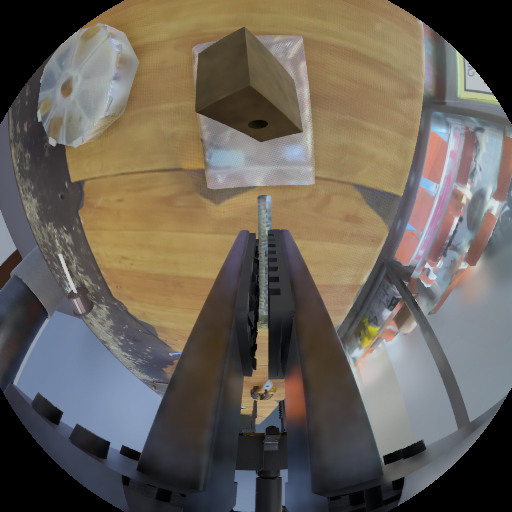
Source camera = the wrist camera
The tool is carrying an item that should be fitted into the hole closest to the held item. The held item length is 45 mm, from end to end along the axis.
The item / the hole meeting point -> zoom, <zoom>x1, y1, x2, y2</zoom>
<zoom>120, 0, 390, 270</zoom>
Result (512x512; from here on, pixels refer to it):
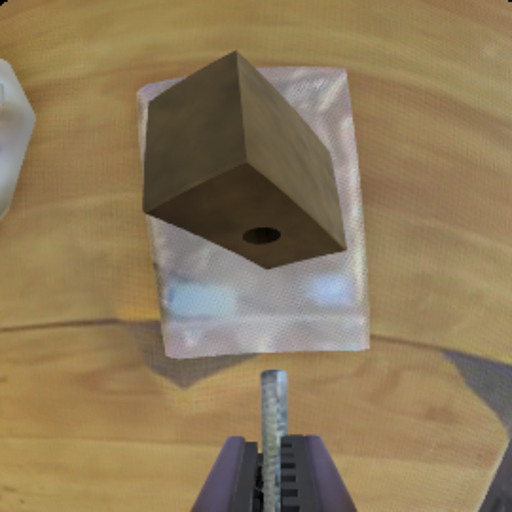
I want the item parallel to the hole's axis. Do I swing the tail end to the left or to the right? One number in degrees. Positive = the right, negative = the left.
3
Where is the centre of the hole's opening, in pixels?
[261, 236]
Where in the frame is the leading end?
[273, 370]
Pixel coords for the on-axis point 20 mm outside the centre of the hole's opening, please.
[270, 335]
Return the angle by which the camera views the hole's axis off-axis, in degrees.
63
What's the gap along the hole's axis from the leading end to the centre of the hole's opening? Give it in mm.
26.4 mm
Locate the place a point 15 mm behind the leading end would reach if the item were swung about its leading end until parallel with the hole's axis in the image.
[279, 455]
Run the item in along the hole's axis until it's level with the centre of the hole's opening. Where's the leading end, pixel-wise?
[262, 236]
